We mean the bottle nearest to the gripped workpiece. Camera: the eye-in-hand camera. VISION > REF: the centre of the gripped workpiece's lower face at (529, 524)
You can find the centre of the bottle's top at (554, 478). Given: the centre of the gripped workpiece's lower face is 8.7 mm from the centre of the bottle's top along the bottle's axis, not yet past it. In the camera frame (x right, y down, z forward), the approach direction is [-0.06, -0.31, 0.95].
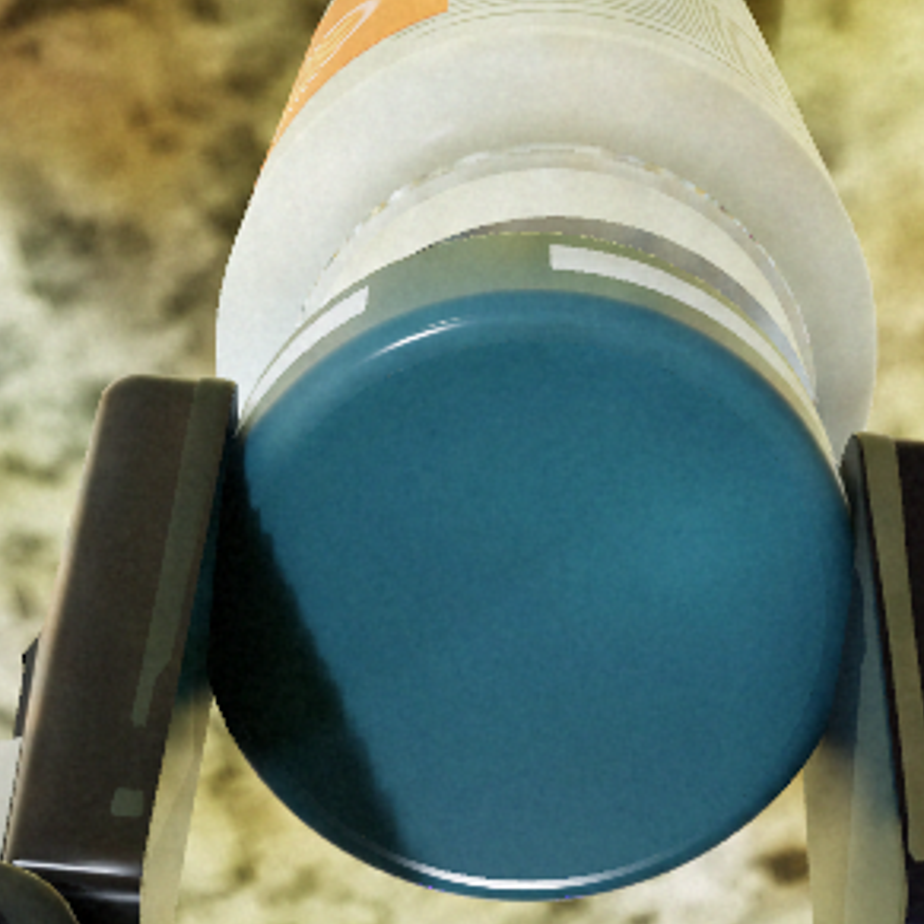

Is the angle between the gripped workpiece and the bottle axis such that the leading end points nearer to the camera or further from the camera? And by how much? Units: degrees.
0 deg

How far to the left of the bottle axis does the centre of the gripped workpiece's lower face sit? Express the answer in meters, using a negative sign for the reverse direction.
+0.0017

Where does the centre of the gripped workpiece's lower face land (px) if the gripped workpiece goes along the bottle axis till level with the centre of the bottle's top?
(528, 473)

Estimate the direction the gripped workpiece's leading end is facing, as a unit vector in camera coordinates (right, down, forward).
[-0.06, -0.31, 0.95]

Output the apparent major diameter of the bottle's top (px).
548 px

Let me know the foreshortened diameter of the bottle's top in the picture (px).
504 px

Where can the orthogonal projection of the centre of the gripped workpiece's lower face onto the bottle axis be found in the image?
(557, 530)
